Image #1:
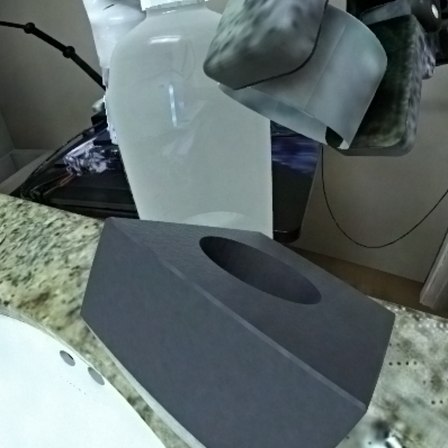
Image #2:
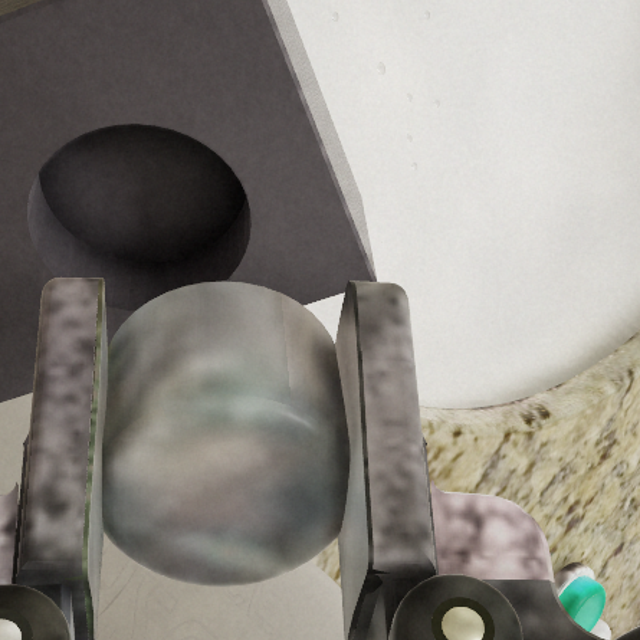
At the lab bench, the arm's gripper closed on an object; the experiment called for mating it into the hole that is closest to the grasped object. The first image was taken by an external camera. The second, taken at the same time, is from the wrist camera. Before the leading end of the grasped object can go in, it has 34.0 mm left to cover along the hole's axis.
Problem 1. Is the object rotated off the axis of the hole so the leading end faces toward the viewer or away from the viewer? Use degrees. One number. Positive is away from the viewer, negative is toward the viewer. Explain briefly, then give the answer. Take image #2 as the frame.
Leading end at x=222, y=381
20 mm back along its center line: x=225, y=488
If it were straight, that would be at x=223, y=494
The difference has a component of 5.6 px toward the viewer
At about 6.06 px/mm, that's 5.6 / 6.06 = 0.9 mm
Its back end leans asin(0.9 / 20) = 3° that way, so its leading end points away from the viewer
So: +3
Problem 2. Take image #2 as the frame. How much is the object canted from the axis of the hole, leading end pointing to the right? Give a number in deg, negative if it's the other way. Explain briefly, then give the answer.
Leading end at x=222, y=381
20 mm back along its center line: x=225, y=488
If it were straight, that would be at x=223, y=494
The difference has a component of 0.7 px to the right
At about 8.7 px/mm, that's 0.7 / 8.7 = 0.1 mm
Its back end leans asin(0.1 / 20) = 0° that way
So: 0
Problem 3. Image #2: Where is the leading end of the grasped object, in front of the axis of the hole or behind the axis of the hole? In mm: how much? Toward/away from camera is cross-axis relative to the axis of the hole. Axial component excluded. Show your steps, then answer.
Image #2: leading end at x=222, y=381, hole at x=140, y=223
Image #1: leading end at x=283, y=116, hole at x=261, y=267
Let g be the gap along the axis, d the offset away from image #2's camera, and s the offset to the right in image #2
s ≈ 12.2 mm
In image #2 it looks 18.9 mm out along the axis: 0.55 g + 0.84 d - 0.05 s = 18.9
In image #1 it looks 31.0 mm out along the axis: 0.97 g + 0.19 d - 0.17 s = 31.0
Solving: g = 33.9 mm, d = 1.0 mm
So: 1.0 mm behind
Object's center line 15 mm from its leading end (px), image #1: x=312, y=59
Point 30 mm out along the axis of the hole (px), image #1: x=316, y=155
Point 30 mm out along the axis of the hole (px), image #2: x=128, y=350
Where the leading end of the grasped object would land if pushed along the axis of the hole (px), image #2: x=221, y=234
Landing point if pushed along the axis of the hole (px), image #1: x=219, y=255
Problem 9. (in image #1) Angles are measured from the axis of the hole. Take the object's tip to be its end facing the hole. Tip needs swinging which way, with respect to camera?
Toward the camera.
